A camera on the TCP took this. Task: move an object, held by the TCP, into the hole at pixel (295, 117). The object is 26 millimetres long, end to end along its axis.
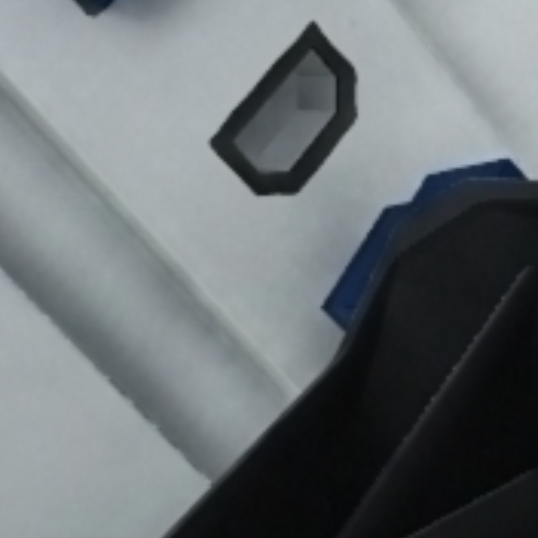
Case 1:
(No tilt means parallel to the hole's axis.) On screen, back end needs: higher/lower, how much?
Lower, 12°
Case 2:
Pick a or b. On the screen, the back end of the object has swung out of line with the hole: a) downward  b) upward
b
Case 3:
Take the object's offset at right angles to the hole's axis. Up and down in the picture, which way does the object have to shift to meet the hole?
Up
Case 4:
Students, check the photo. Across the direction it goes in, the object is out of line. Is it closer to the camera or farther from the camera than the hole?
Farther
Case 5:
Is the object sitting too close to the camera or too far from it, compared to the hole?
Too far
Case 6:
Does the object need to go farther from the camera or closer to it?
Closer to the camera, by 8.6 mm.
